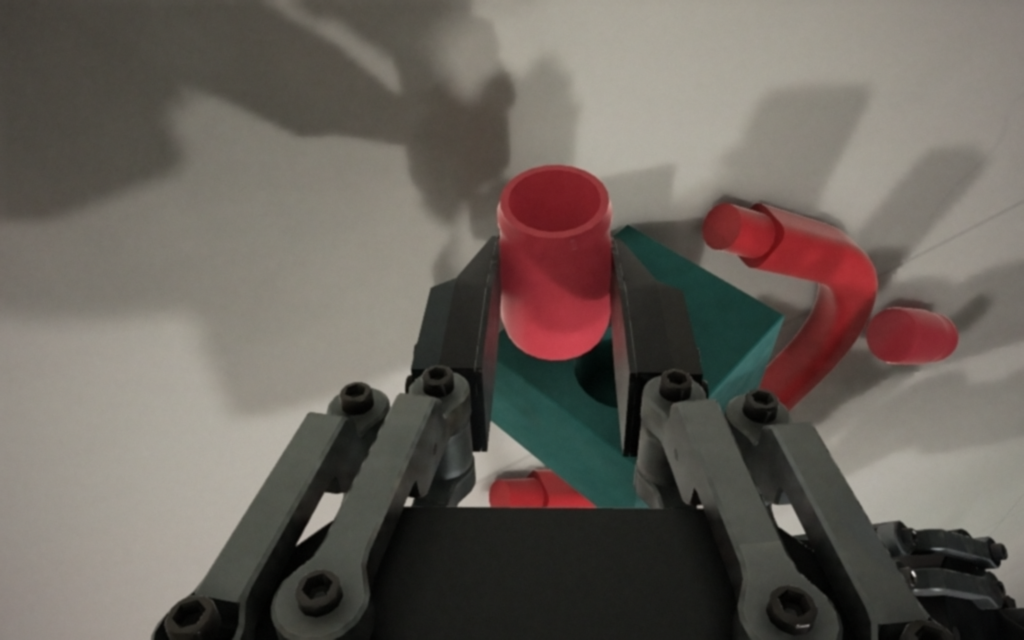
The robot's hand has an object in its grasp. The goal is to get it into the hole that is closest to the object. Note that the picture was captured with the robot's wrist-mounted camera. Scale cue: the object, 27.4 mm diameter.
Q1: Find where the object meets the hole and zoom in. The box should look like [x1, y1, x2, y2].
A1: [430, 80, 810, 460]
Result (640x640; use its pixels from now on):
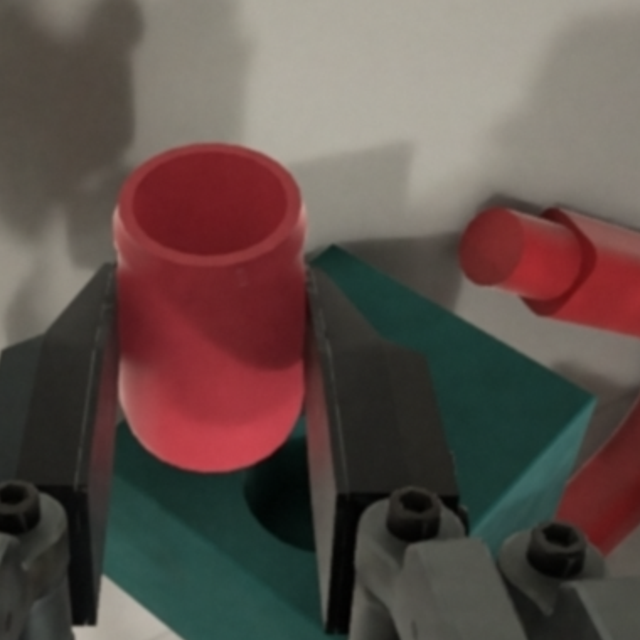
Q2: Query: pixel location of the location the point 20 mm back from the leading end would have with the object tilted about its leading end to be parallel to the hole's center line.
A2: (210, 321)
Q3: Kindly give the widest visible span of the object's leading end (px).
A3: 170
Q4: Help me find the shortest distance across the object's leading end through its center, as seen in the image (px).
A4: 131
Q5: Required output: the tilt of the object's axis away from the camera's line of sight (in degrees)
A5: 39
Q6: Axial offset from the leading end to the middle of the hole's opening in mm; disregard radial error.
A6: 21.7 mm
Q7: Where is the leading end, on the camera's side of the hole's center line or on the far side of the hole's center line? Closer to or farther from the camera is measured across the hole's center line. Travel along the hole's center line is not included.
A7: camera's side
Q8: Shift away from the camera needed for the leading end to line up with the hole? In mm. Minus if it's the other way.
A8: 3.3
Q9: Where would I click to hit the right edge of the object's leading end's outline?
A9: (297, 413)
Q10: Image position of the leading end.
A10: (211, 409)
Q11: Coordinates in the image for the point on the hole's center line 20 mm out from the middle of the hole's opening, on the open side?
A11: (336, 405)
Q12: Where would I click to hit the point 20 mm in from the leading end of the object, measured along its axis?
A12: (210, 319)
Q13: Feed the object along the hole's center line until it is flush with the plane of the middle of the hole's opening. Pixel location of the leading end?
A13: (212, 490)
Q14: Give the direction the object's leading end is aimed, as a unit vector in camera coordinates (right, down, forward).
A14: [0.05, 0.64, 0.77]
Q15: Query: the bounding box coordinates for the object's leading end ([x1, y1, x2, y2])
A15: [127, 346, 297, 477]
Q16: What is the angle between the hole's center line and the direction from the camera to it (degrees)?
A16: 36
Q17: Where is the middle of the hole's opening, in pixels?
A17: (328, 481)
